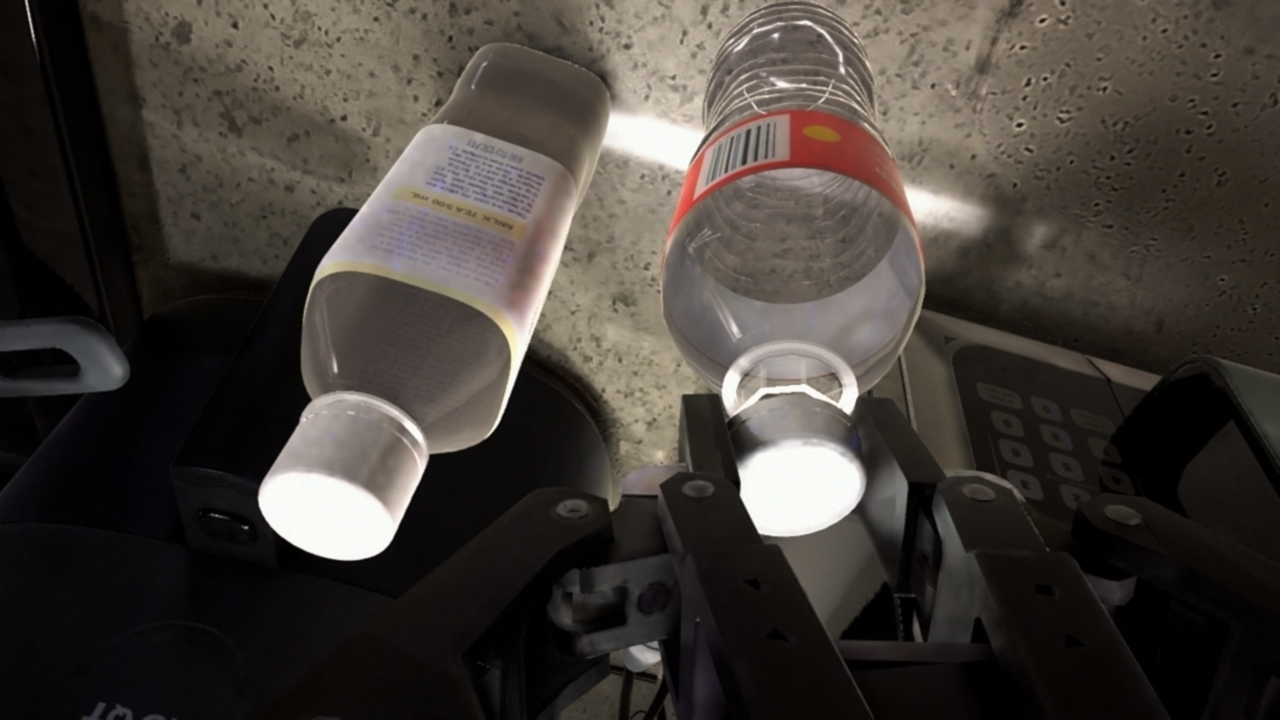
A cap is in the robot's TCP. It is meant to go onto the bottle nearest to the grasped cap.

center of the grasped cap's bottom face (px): [785, 447]
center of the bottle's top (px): [789, 425]
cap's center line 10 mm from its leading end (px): [792, 486]
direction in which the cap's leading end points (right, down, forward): [-0.01, -0.63, 0.78]
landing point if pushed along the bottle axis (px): [784, 411]
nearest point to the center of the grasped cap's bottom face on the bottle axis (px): [789, 462]
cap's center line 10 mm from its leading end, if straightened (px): [785, 486]

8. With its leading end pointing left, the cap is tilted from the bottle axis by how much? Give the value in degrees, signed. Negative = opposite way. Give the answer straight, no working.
8

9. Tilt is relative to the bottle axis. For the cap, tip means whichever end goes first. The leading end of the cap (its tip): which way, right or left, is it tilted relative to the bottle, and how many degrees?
Left, 8°

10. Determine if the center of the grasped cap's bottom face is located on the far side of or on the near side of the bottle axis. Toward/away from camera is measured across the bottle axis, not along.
near side

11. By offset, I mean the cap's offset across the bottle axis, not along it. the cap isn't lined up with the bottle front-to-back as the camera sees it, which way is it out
forward, toward the camera
